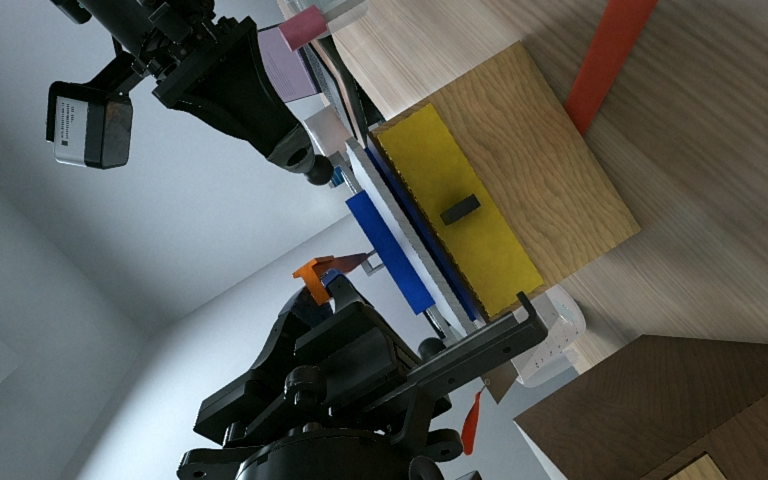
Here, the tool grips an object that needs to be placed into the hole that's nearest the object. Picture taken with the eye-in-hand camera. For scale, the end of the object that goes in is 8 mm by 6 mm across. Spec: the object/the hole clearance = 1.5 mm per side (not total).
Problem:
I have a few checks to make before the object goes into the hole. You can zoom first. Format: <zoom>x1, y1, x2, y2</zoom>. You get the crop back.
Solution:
<zoom>300, 210, 400, 310</zoom>
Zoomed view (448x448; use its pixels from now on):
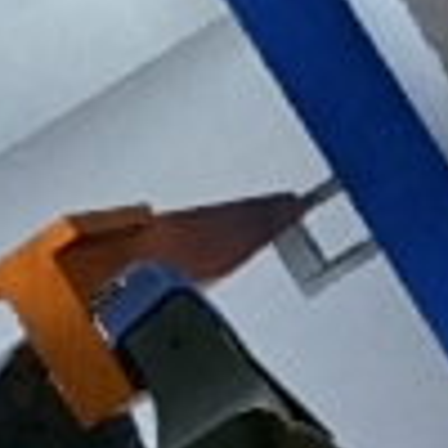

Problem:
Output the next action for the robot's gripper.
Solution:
Tilt the object's rear end 15° right and 3° toward the top of the picture, pivoting on its leading end. Move the object 10 mm right and 2 mm toward the bottom of the picture. Then guide it straight in.

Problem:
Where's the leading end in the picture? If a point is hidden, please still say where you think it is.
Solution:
[283, 214]

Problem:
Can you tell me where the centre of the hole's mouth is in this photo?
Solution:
[339, 224]

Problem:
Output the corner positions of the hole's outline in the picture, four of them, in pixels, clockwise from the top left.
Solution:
[297, 218], [352, 184], [381, 231], [326, 265]

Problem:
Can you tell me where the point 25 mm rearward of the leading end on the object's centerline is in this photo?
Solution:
[238, 223]

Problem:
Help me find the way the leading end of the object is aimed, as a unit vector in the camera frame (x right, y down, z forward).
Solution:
[0.24, -0.02, 0.97]

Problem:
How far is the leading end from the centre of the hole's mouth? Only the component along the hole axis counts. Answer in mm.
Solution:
Unclear from nearly end-on: about 0 to 6 mm. A look from the side would settle it.

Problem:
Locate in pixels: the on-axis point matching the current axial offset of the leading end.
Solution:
[339, 225]

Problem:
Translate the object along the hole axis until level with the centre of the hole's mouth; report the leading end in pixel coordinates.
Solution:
[284, 213]
